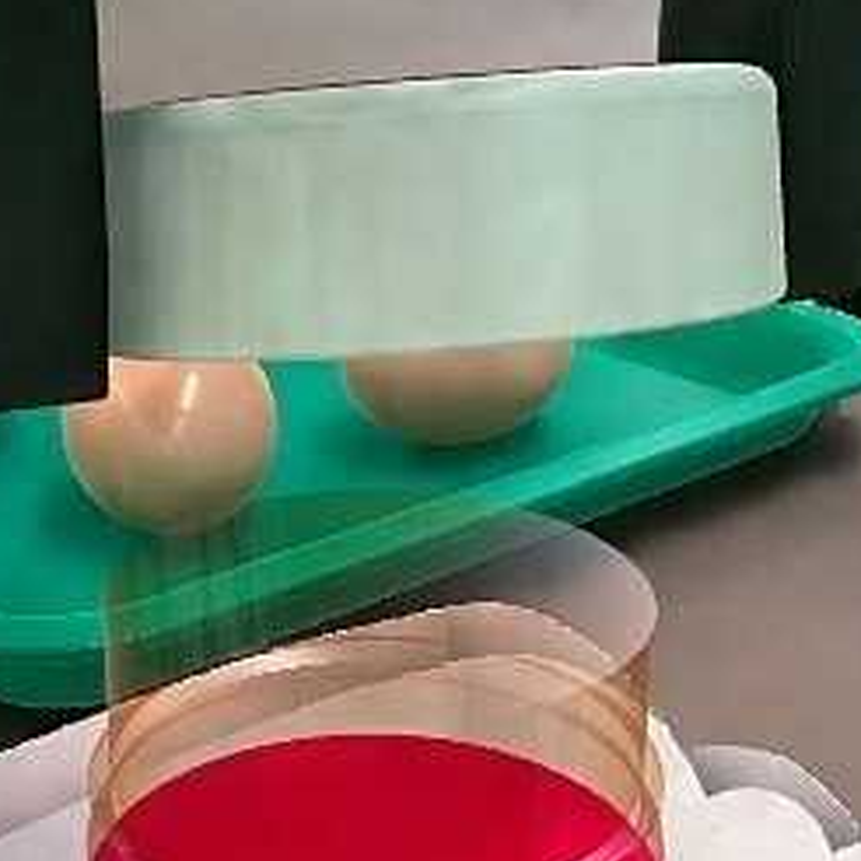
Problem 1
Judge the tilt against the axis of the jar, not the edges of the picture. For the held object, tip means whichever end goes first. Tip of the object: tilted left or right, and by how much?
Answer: Right by 6°
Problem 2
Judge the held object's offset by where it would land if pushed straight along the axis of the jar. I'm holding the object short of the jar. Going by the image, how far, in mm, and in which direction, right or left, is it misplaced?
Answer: 4 mm, right
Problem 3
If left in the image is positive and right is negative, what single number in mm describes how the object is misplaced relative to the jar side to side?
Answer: -4 mm
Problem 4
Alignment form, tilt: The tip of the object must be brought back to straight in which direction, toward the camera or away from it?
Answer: The tip must be brought back 12° away from the camera.
